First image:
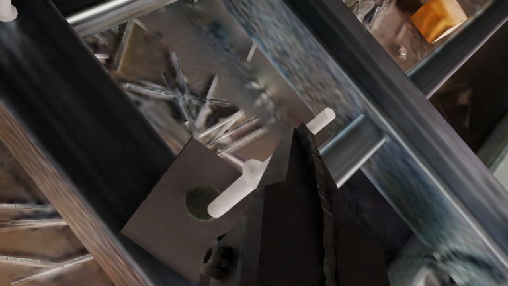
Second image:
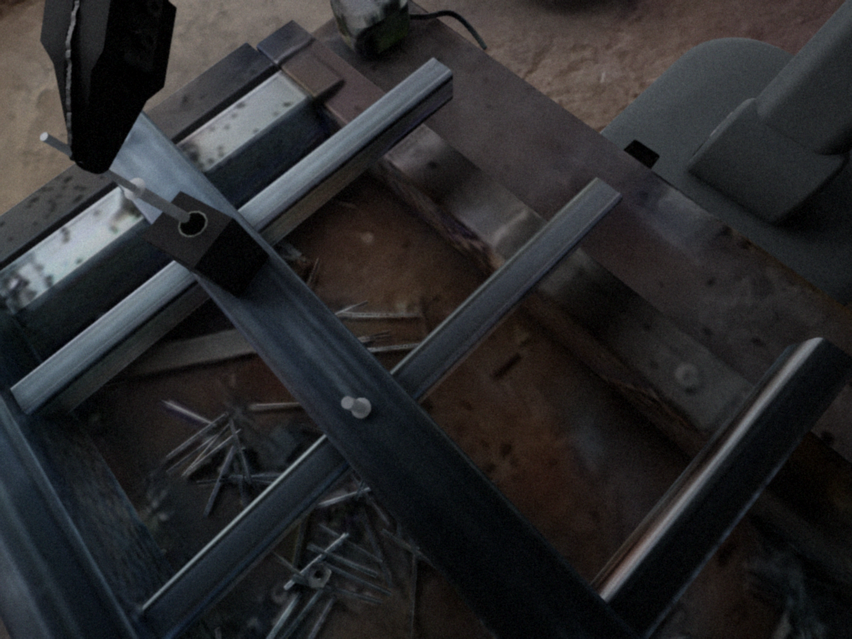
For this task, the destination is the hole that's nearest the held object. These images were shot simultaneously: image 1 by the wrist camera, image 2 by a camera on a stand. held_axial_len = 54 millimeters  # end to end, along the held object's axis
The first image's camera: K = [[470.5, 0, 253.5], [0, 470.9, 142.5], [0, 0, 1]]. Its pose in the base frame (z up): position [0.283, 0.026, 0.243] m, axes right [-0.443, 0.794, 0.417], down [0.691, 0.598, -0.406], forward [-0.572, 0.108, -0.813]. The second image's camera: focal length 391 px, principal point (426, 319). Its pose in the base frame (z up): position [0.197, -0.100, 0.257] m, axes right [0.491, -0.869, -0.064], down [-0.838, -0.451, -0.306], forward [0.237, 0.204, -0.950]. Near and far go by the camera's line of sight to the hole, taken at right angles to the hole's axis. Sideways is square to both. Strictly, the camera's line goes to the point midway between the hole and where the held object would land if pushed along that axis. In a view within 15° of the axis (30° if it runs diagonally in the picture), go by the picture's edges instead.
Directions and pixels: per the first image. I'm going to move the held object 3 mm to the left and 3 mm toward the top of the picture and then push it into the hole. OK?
No. Tilt the held object's rear end 6.3 degrees to the left and 6.7 degrees toward the bottom of the picture, pivoting on its leading end. Then make that move, and push it straight in.
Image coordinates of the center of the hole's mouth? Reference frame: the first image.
(203, 201)
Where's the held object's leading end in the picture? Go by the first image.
(214, 210)
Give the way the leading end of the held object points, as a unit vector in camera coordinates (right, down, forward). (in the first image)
[-0.51, 0.48, 0.71]
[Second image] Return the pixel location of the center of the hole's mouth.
(192, 223)
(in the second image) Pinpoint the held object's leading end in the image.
(185, 217)
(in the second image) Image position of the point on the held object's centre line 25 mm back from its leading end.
(132, 187)
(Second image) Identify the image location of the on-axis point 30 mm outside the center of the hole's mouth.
(139, 178)
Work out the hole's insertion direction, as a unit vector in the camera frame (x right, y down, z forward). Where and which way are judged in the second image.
[0.06, 0.31, 0.95]
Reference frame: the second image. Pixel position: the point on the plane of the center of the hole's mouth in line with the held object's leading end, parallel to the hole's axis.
(186, 218)
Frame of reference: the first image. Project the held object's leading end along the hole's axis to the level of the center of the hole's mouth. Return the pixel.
(213, 211)
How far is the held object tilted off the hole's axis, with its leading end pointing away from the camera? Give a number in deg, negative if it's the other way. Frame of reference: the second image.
-0.7
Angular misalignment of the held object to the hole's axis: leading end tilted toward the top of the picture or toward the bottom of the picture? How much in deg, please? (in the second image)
9.1 degrees up
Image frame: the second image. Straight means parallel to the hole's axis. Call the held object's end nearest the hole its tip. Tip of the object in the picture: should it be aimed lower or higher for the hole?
lower
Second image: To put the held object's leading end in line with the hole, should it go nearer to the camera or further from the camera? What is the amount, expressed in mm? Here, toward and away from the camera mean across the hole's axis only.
4 mm nearer
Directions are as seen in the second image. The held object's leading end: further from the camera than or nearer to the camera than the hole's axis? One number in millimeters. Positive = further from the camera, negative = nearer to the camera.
4
